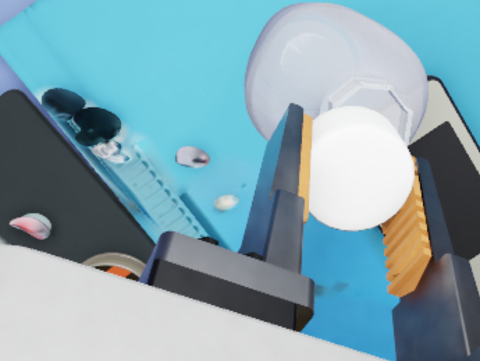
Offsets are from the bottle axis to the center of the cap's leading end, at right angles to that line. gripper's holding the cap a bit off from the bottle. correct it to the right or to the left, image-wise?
to the right
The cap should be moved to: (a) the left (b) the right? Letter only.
b
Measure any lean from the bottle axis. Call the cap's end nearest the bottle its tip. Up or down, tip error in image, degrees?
Up 10°
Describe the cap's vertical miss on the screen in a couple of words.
Too far down
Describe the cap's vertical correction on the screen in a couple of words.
Move it up
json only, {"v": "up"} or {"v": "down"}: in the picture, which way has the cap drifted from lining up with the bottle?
{"v": "down"}
